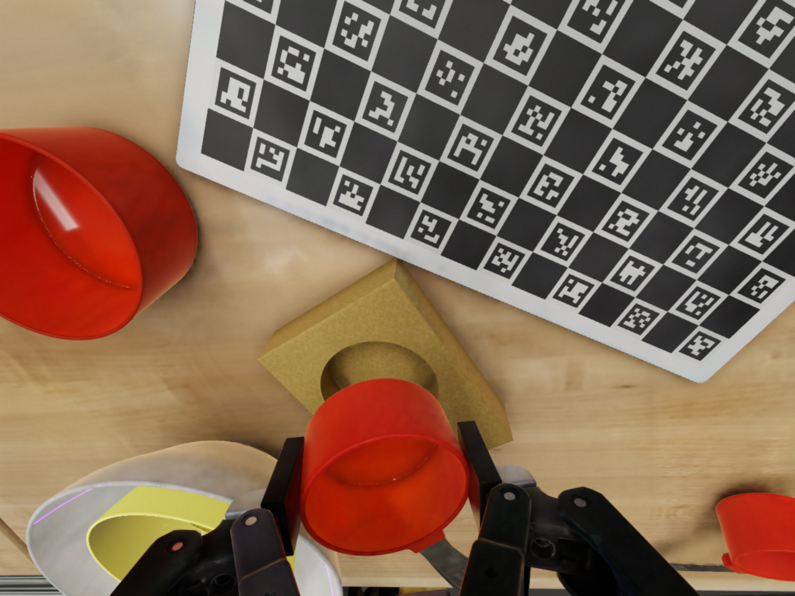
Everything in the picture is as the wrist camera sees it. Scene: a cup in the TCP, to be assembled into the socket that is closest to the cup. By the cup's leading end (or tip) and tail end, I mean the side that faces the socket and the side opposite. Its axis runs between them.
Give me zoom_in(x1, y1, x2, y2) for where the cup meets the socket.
zoom_in(230, 306, 520, 596)
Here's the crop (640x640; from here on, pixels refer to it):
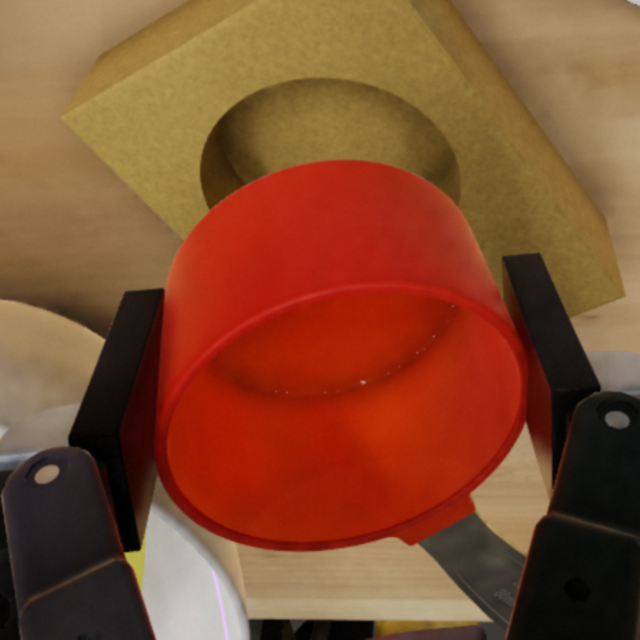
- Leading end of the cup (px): [323, 279]
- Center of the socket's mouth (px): [329, 186]
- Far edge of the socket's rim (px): [316, 278]
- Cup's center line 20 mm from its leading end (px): [339, 362]
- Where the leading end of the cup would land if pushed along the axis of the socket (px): [340, 159]
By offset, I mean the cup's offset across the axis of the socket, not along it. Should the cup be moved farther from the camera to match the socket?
Yes
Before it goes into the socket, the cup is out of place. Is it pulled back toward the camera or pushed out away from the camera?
Pulled back
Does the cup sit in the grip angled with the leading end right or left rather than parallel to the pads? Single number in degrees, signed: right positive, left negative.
-7
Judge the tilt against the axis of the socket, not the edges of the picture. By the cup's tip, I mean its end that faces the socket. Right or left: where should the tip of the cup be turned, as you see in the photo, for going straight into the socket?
right
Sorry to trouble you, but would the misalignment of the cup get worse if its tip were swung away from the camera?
Yes
